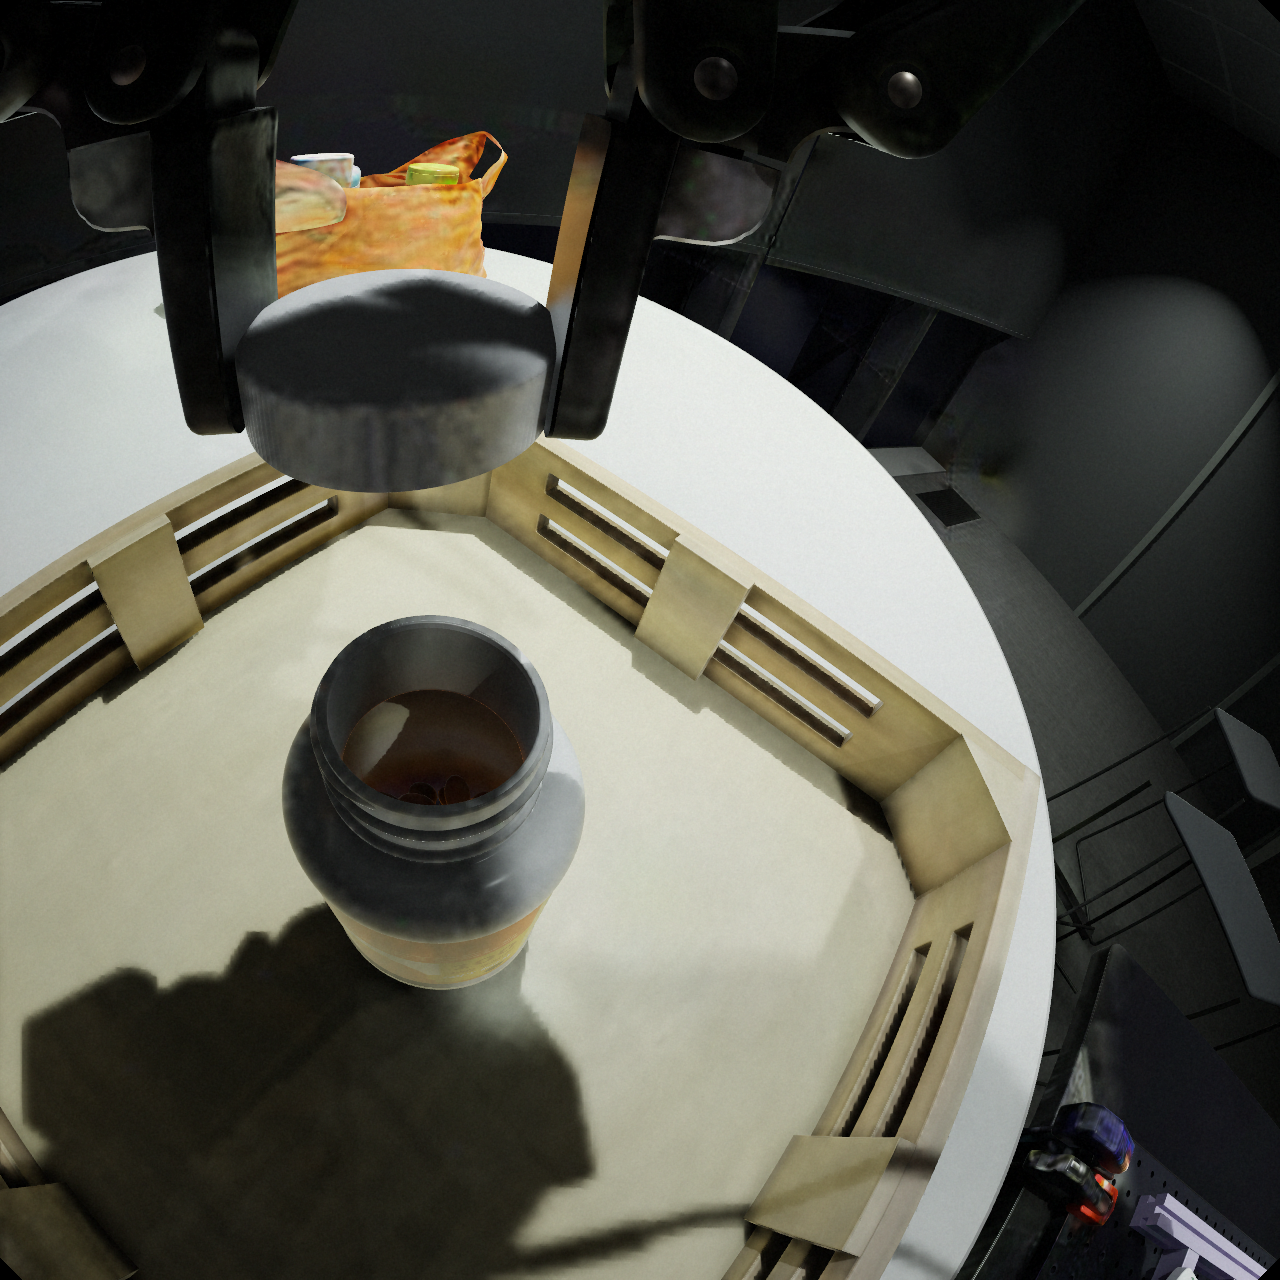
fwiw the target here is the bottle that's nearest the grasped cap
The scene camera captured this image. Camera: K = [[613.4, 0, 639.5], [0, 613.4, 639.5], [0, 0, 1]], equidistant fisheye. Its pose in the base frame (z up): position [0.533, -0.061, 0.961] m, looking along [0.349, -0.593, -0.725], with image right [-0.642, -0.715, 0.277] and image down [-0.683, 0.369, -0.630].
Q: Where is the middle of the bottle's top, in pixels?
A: [432, 704]
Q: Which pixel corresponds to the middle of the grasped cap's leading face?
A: [398, 396]
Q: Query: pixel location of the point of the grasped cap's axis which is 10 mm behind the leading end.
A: [398, 327]
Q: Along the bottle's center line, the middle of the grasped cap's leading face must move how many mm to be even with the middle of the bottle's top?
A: 35.4 mm
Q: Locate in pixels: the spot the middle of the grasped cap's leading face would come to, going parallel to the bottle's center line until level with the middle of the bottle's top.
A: [393, 584]
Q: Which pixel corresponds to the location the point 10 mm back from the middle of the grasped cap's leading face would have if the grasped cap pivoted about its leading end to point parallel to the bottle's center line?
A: [403, 326]
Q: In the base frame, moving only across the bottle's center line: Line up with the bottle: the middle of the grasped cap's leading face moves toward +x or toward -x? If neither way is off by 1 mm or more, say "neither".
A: -x
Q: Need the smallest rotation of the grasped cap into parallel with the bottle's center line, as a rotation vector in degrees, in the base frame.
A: [4, 0, 0]
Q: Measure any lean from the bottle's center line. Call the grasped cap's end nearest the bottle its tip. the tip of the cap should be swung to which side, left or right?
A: left
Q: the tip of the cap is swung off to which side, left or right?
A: right
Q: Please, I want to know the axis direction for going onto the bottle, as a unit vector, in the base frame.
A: [0.00, 0.00, -1.00]
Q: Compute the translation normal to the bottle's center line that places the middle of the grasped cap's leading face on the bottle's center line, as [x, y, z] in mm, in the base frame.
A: [-24.1, 5.9, 0.0]
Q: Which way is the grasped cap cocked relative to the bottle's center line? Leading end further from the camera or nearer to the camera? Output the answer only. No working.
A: Further
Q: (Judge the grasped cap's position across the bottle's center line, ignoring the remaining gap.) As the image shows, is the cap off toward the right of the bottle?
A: No
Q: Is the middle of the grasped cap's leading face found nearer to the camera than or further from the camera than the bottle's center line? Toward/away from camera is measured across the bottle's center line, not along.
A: Further
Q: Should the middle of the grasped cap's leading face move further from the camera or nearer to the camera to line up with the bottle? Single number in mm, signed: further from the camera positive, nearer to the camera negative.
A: -24.1
